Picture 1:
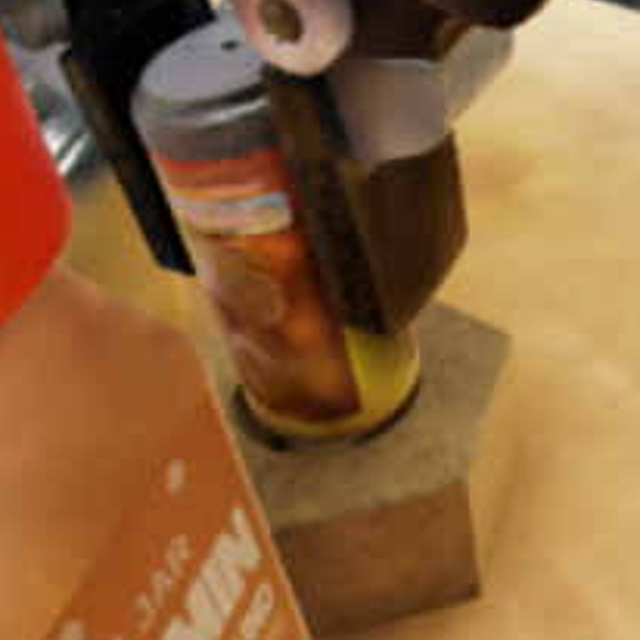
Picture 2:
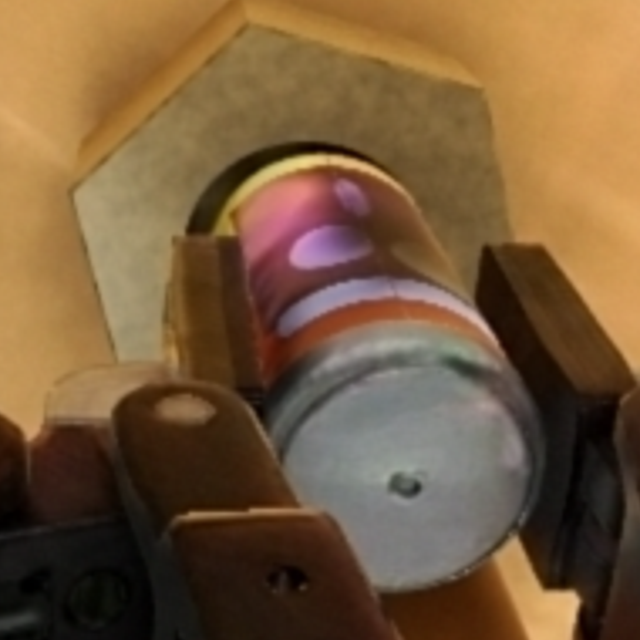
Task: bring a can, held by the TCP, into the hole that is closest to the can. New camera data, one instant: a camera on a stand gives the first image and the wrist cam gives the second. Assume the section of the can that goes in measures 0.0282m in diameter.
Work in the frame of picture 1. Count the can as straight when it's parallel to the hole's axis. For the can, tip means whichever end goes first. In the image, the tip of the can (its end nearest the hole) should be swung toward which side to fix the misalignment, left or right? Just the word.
left

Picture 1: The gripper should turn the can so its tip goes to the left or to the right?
So the tip goes to the left.

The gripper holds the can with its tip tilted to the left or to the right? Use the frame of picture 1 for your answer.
The tip is tilted to the right.

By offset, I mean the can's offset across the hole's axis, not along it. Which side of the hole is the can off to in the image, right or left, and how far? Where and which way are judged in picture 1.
Right, 2 mm

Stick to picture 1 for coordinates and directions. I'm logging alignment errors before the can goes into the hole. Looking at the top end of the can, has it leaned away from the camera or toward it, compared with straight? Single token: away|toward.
toward
